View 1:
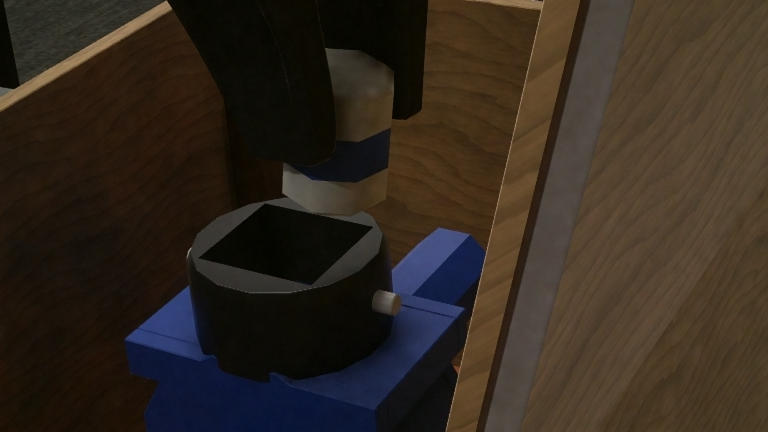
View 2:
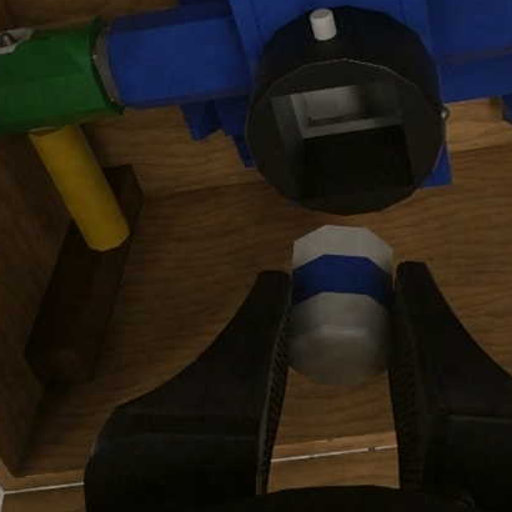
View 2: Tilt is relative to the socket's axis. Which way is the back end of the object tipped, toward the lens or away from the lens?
Away from the lens

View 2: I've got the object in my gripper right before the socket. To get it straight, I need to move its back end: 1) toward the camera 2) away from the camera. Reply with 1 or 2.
1

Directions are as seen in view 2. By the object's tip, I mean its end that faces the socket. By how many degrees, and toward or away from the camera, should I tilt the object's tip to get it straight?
9 degrees, away from the camera.

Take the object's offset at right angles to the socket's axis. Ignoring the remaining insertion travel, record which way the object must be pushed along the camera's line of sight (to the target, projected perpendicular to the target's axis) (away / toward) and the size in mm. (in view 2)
Toward, 16.9 mm
